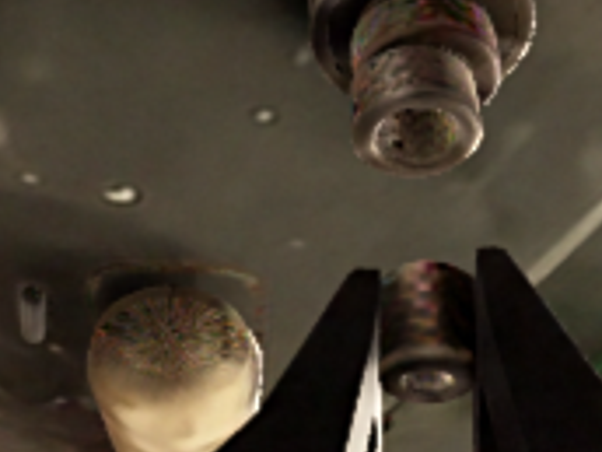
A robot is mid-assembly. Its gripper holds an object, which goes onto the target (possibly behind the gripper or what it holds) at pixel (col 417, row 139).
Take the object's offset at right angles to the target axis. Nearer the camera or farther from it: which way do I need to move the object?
Nearer the camera.
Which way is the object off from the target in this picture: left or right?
left
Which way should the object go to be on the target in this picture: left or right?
right
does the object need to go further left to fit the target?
no
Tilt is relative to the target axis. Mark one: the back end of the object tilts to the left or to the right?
left
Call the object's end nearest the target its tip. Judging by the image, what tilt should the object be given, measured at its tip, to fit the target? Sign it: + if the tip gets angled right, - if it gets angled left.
-5°
